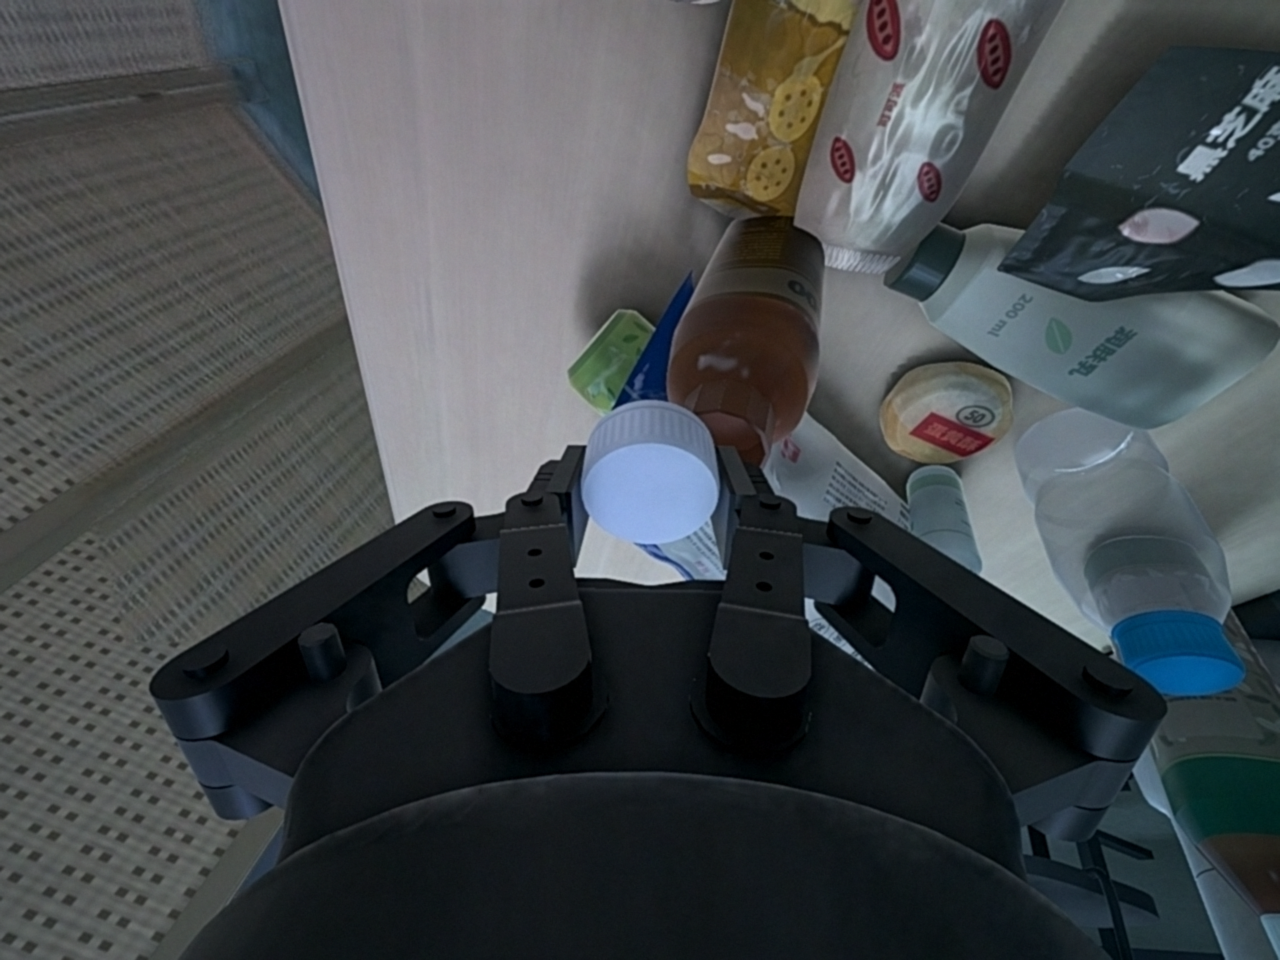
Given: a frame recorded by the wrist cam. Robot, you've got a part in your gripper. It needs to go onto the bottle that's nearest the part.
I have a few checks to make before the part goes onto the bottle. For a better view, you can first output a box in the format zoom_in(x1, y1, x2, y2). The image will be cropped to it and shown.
zoom_in(470, 220, 840, 590)
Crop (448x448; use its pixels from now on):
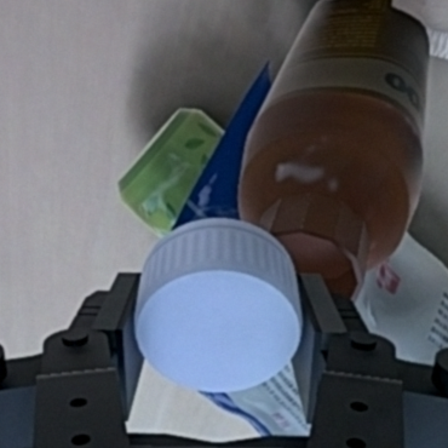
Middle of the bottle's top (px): [301, 278]
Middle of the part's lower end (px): [218, 281]
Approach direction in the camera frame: [0.29, -0.68, 0.67]
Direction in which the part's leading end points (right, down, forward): [0.02, -0.64, 0.77]
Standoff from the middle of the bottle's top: 17 mm
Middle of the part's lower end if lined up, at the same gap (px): [289, 320]
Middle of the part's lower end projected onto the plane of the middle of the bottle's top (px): [235, 241]
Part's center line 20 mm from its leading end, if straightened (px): [194, 337]

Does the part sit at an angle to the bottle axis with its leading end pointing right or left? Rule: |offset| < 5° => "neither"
Left

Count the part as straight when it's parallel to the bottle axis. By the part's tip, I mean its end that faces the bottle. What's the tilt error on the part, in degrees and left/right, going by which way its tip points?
14° left

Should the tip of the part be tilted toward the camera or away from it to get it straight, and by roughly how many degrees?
Toward the camera, 9°

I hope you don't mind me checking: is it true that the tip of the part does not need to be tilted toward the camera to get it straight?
No

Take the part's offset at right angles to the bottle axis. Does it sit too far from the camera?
No.

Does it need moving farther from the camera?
Yes.
